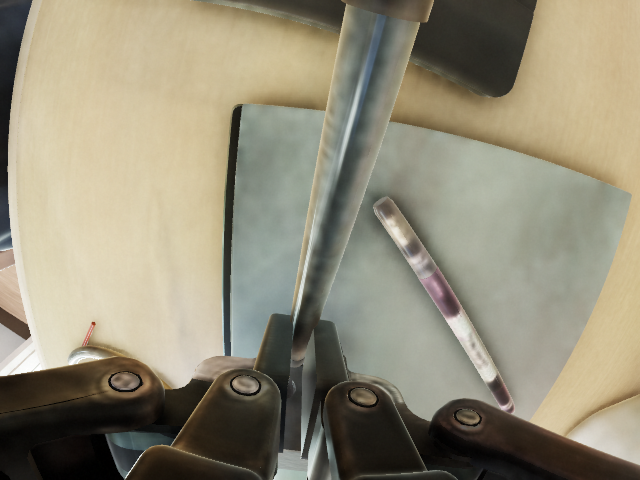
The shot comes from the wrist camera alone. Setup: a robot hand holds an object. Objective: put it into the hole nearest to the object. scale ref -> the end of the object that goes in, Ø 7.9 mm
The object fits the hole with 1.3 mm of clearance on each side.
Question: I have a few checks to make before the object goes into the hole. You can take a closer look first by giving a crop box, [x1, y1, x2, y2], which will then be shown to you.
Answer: [200, 270, 370, 440]
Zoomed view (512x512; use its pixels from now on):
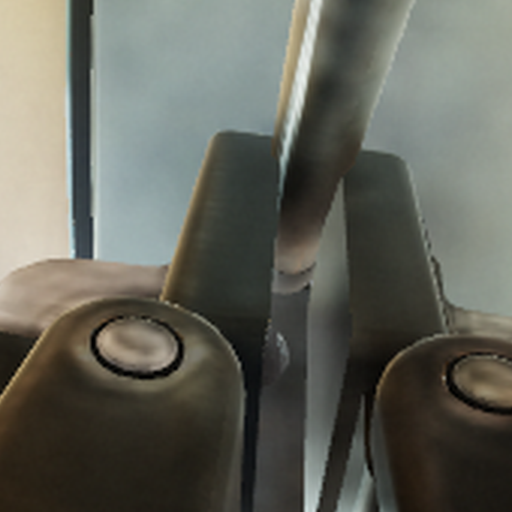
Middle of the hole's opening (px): (250, 355)
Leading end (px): (283, 265)
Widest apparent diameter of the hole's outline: 77 px
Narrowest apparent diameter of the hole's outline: 65 px
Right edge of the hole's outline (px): (288, 352)
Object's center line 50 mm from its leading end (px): (328, 94)
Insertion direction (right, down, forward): [-0.03, 0.81, 0.58]
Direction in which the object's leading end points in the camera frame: [-0.14, 0.60, 0.79]
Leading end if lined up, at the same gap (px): (241, 286)
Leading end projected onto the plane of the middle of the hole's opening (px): (288, 336)
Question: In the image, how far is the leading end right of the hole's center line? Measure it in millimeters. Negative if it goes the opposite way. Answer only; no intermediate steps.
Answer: 5.5
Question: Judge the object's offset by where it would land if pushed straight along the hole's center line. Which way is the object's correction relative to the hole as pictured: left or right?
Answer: Left
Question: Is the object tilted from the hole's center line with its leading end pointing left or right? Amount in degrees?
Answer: Left, 4°
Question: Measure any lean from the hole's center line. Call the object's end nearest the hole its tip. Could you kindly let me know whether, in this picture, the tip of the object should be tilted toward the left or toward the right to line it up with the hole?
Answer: The tip should be tilted toward the right.
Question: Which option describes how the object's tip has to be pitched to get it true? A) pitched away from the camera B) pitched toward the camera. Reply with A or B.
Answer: B
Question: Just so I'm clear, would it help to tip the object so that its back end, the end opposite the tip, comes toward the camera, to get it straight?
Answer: No
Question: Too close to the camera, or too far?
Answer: Too far.
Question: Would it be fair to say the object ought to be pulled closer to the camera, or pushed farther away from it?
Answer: pulled
